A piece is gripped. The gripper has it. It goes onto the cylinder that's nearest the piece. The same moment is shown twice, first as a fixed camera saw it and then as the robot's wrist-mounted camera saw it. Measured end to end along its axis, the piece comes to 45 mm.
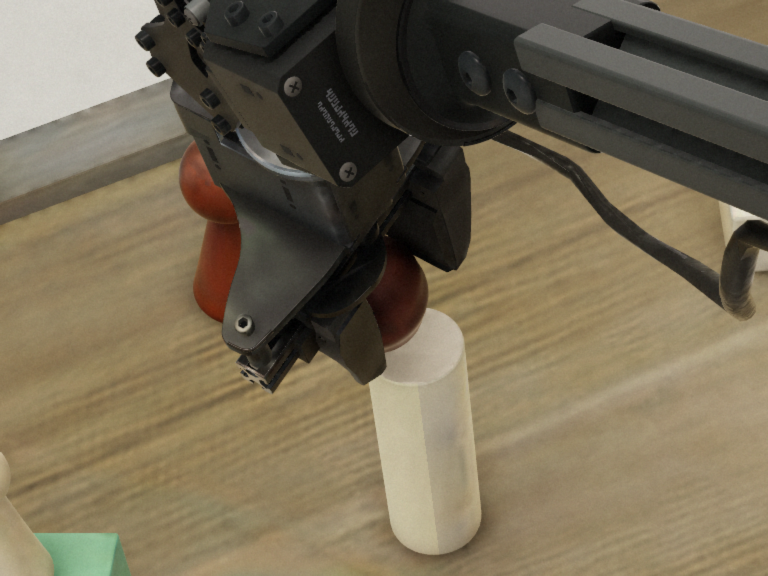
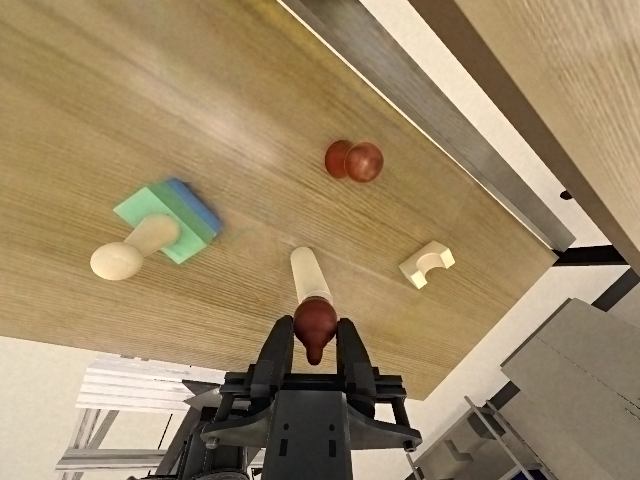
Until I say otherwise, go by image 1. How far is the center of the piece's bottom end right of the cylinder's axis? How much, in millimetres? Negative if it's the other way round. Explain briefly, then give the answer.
Leading end at (380, 314), cylinder at (413, 344)
Gap along the axis ≈ 12.4 mm
Pushed straight on, it lands at (384, 341)
Its miss has a component of 28.8 px left
Scale that way ≈ 3.42 px/mm
Offset = 28.8 / 3.42 = 8.4 mm
=> -8.4

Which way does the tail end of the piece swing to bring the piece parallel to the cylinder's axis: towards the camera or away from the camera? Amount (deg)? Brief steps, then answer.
Leading end at (380, 314)
10 mm back along its center line: (373, 298)
If it were straight, that would be at (377, 292)
The difference has a component of 4.3 px towards the camera
At about 2.67 px/mm, that's 4.3 / 2.67 = 1.6 mm
Its tail end leans asin(1.6 / 10) = 9° that way, so its leading end points away from the camera
=> Away, 9°

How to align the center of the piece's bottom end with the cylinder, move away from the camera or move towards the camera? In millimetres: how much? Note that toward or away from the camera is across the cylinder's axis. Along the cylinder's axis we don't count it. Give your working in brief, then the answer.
Image 1: leading end at (380, 314), cylinder at (413, 344)
Image 2: leading end at (315, 308), cylinder at (317, 305)
Let g be the gap along the axis, d the offset away from image 1's camera, and s the offset to the right in image 1
s ≈ -8.4 mm
In image 1 it looks 9.5 mm out along the axis: 0.63 g + 0.78 d + 0.01 s = 9.5
In image 2 it looks 2.0 mm out along the axis: 0.67 g - 0.34 d + 0.65 s = 2.0
Solving: g = 12.3 mm, d = 2.3 mm
=> Towards, 2.3 mm

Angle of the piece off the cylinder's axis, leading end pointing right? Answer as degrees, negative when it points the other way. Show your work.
Leading end at (380, 314)
10 mm back along its center line: (373, 298)
If it were straight, that would be at (377, 292)
The difference has a component of 5.2 px left
At about 3.51 px/mm, that's 5.2 / 3.51 = 1.5 mm
Its tail end leans asin(1.5 / 10) = 9° that way, so its leading end points right
=> 9
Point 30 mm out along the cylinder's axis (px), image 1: (405, 277)
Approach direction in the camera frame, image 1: [0.09, 0.64, 0.76]
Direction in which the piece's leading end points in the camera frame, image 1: [0.22, 0.49, 0.84]
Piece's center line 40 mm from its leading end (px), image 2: (314, 354)
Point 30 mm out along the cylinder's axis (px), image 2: (325, 333)
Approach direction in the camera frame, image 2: [-0.22, -0.39, 0.90]
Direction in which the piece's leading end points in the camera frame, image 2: [0.00, -0.39, 0.92]
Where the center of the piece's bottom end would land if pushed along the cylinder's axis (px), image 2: (312, 298)
